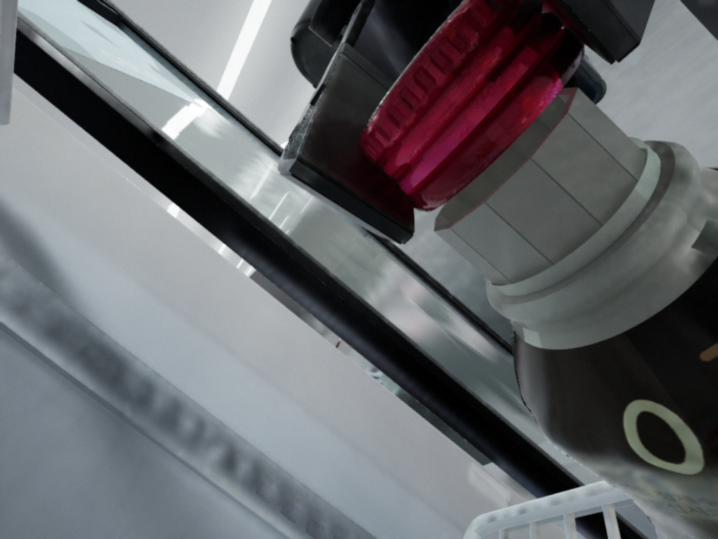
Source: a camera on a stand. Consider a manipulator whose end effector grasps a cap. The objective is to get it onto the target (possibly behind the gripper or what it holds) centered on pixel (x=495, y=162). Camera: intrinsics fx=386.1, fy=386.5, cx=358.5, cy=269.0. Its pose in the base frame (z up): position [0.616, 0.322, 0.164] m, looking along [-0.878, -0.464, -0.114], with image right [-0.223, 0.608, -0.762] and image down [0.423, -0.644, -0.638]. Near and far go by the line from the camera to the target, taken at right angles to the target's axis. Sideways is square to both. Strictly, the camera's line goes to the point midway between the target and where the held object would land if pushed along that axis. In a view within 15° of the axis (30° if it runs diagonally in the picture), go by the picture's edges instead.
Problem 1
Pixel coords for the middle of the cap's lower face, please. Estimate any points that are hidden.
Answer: (494, 139)
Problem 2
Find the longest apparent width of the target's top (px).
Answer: 203
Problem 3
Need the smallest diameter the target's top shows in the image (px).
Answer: 35
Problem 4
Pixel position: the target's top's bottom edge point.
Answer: (432, 226)
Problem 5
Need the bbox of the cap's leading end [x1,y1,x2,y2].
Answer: [423, 48, 591, 215]
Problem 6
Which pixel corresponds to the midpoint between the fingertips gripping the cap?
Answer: (435, 119)
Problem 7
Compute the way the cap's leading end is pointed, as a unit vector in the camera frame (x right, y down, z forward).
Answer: [0.74, 0.66, 0.10]
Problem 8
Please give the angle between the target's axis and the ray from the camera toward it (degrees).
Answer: 79
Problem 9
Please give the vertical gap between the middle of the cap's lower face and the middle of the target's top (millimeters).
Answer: 2.6
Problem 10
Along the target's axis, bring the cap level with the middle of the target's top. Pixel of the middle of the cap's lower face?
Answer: (504, 149)
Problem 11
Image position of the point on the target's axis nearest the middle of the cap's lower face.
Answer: (485, 153)
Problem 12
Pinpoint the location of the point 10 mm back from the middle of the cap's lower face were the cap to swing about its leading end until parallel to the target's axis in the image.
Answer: (455, 103)
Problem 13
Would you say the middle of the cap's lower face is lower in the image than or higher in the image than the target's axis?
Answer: higher
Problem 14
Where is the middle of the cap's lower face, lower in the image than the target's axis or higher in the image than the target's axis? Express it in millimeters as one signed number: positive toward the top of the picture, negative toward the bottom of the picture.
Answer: 2.7
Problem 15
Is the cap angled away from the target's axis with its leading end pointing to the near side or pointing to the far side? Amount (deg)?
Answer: 1° to the near side
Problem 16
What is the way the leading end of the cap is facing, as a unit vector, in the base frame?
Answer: [0.02, -0.02, -1.00]
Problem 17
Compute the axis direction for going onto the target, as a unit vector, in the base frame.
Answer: [0.00, 0.00, -1.00]
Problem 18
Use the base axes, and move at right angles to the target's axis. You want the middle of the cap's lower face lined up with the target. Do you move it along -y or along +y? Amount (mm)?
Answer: 2.6 mm -y
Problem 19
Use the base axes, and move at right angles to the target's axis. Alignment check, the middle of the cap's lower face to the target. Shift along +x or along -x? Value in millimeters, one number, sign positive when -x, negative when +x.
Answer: -3.1
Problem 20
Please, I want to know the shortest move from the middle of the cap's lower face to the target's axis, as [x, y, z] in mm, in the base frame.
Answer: [3.1, -2.6, 0.0]
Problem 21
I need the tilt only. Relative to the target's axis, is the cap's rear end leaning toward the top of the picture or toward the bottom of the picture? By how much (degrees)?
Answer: 1° up
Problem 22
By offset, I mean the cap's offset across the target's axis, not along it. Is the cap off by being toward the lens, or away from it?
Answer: Away from the lens, 2.9 mm.
